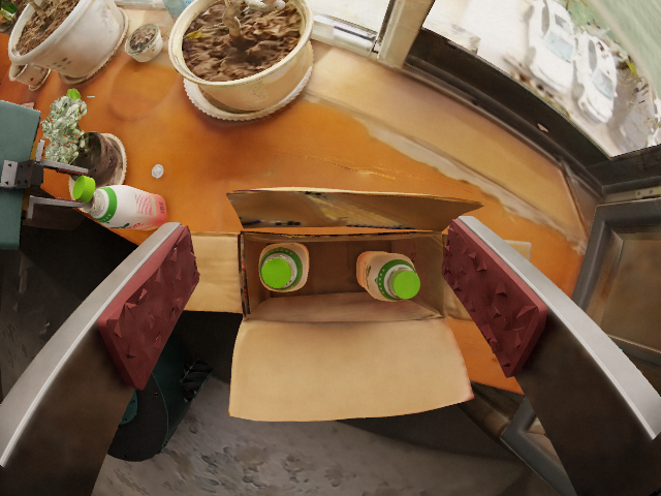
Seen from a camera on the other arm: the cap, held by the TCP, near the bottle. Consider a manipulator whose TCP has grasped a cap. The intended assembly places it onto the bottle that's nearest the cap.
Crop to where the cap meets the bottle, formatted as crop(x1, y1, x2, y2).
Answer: crop(40, 140, 150, 250)
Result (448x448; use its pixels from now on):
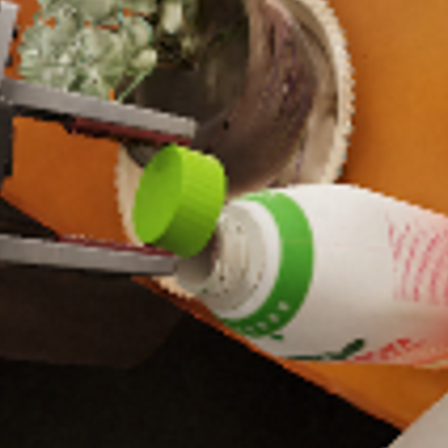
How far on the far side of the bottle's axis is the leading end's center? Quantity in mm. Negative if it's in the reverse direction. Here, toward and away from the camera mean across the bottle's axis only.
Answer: -3.9
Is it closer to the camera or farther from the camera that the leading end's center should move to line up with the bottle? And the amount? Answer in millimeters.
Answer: Farther, 3.9 mm
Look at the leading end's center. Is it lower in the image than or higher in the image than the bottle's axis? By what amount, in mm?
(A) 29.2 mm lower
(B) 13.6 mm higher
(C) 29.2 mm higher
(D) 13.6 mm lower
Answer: B
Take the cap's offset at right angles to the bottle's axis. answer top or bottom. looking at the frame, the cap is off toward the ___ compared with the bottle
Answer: top
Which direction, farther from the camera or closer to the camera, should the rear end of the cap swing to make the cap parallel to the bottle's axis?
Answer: Closer
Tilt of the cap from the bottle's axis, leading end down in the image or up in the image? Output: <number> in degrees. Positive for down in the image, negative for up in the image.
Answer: 5.5
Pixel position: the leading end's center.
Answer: (196, 207)
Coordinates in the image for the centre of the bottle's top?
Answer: (196, 252)
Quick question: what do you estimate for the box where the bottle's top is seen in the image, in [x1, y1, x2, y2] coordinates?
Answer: [170, 212, 223, 292]
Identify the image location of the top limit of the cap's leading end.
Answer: (211, 157)
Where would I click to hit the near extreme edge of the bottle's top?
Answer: (223, 258)
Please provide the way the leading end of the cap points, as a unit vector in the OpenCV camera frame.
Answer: [0.19, 0.12, 0.97]
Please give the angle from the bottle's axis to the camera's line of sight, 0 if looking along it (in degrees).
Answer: 43.1°
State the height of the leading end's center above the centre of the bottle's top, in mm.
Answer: 8.3 mm
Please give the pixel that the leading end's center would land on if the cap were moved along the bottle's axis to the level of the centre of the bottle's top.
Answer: (213, 211)
